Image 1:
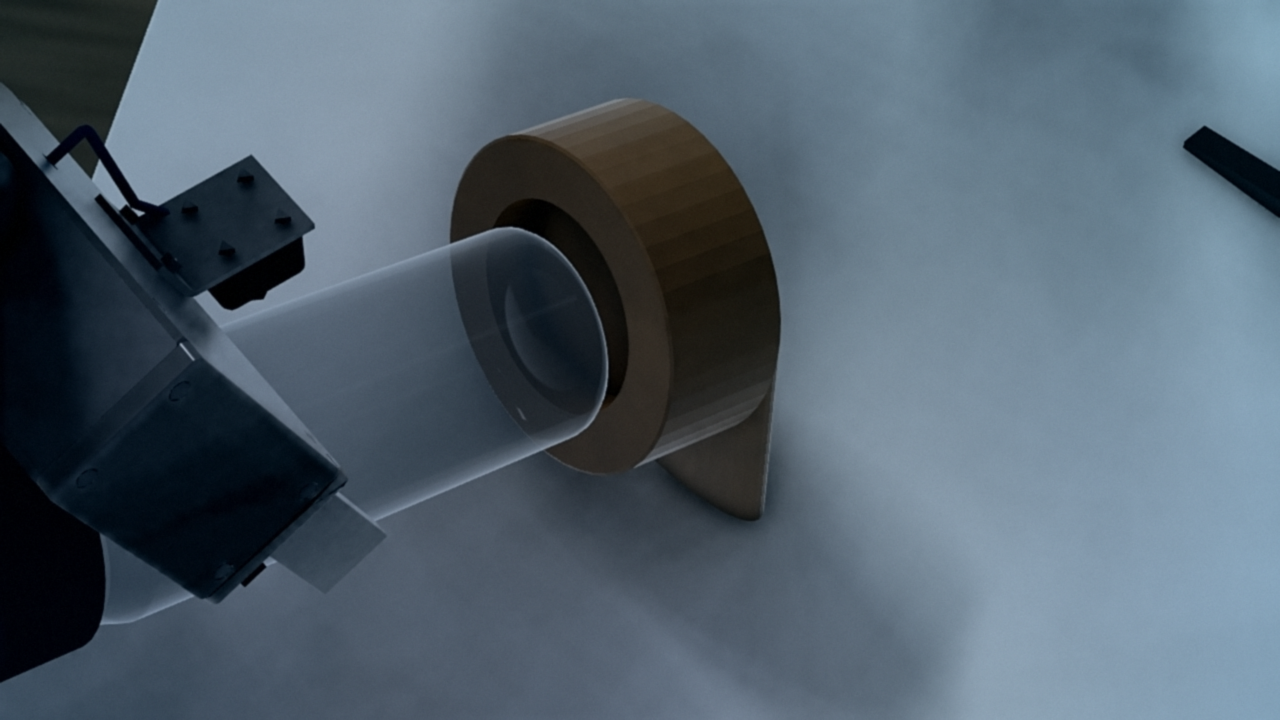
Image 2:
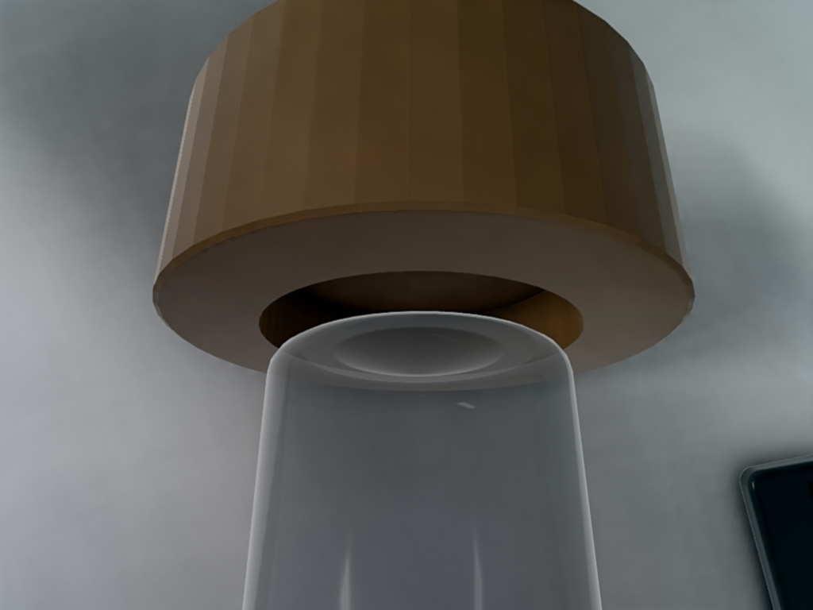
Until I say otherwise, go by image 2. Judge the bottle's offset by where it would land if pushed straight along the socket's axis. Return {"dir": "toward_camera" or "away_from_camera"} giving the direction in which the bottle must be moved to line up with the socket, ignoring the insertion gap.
{"dir": "toward_camera"}
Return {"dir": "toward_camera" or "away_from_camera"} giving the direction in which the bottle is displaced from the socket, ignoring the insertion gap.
{"dir": "away_from_camera"}
